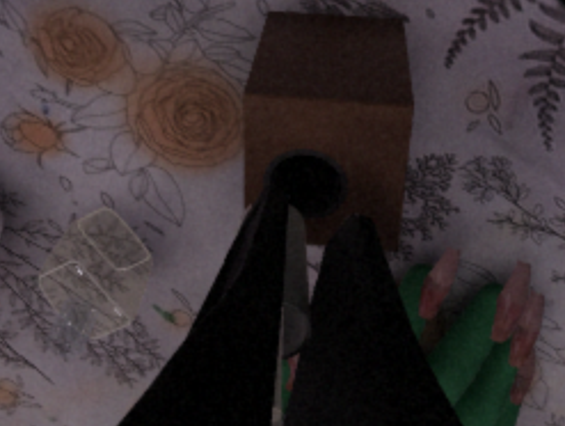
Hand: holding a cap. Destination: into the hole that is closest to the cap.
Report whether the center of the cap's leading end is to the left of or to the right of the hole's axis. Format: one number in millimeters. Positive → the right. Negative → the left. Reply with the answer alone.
-7
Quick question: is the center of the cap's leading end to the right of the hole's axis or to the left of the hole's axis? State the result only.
left
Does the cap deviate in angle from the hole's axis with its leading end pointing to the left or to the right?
left
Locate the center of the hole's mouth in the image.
(305, 185)
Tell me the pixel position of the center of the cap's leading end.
(270, 225)
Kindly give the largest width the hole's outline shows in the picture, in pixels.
72 px
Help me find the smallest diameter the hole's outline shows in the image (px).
59 px
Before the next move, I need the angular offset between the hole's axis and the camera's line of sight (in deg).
37°
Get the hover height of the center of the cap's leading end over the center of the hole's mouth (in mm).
16 mm
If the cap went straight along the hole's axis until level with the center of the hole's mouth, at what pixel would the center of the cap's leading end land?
(278, 182)
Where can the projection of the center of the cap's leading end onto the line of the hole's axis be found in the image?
(300, 228)
